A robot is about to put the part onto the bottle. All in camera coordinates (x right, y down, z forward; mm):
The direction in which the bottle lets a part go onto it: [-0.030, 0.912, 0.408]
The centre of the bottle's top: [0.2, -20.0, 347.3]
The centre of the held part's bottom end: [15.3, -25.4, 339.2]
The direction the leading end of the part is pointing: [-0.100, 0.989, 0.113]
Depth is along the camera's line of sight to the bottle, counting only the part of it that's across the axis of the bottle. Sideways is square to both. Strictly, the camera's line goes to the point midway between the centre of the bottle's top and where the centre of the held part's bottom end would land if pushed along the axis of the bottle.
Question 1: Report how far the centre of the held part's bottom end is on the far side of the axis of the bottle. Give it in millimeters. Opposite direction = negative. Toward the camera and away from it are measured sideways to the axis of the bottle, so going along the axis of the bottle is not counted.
-5
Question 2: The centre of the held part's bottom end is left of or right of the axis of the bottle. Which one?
right
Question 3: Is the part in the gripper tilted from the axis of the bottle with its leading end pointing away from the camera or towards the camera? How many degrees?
towards, 17.7°
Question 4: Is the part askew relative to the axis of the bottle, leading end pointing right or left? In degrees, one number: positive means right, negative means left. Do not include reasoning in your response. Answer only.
-3.5
